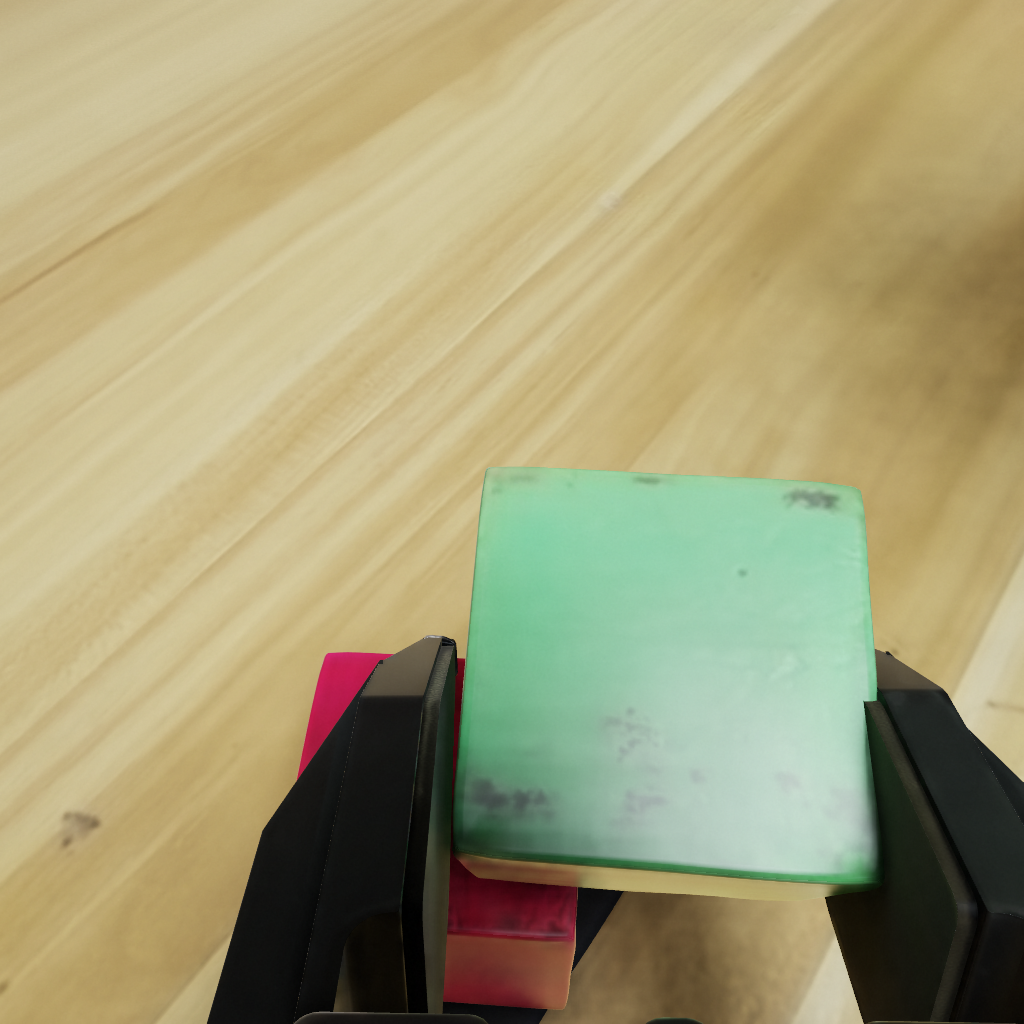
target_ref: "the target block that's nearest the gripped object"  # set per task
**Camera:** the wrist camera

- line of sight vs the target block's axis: 24°
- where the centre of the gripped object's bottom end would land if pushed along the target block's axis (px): (630, 757)
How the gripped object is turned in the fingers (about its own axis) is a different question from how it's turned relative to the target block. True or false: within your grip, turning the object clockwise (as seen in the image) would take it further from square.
True
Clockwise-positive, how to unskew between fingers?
-3°
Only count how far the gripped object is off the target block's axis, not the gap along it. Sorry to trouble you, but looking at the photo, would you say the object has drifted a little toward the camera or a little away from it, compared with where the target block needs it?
away
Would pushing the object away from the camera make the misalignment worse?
Yes
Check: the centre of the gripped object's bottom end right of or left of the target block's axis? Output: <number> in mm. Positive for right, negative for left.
+26.4
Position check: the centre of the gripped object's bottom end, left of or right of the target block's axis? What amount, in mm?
right, 26.4 mm
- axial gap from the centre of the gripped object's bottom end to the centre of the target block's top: 7.9 mm
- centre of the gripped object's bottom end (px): (635, 731)
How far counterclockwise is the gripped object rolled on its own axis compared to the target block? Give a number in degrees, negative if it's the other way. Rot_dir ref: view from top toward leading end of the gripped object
-1
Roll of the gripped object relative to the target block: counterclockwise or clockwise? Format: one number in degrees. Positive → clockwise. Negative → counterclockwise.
+1
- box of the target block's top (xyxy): [264, 647, 583, 940]
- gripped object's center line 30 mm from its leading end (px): (660, 676)
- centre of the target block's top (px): (437, 779)
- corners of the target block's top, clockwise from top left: (321, 647), (583, 661), (577, 940), (264, 919)
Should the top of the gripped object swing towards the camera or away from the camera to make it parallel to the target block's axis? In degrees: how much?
away, 15°
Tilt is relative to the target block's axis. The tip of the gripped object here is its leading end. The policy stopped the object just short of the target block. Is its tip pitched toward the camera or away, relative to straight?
Its tip is pitched away from the camera.
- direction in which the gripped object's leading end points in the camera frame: [0.03, 0.40, 0.92]
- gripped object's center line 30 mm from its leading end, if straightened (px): (662, 608)
